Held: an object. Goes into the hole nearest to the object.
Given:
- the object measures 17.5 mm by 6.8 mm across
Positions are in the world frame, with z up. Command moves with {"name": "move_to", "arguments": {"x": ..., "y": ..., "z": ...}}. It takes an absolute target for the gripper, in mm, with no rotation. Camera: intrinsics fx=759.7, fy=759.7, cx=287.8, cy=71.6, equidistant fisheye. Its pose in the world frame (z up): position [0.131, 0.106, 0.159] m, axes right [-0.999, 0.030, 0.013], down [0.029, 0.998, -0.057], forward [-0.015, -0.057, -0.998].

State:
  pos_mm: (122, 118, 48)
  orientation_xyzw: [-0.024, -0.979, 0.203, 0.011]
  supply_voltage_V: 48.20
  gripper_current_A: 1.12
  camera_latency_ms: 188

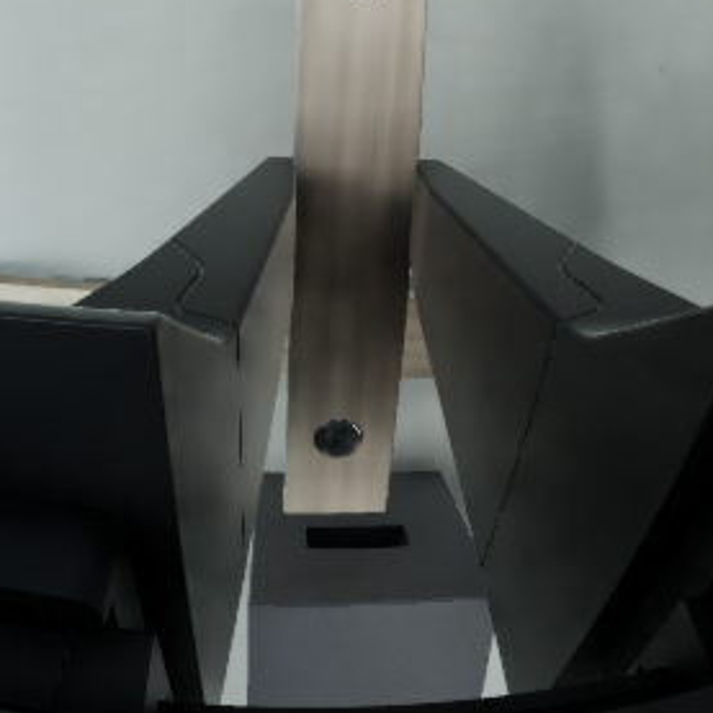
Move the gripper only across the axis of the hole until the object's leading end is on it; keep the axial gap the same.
{"name": "move_to", "arguments": {"x": 117, "y": 118, "z": 40}}
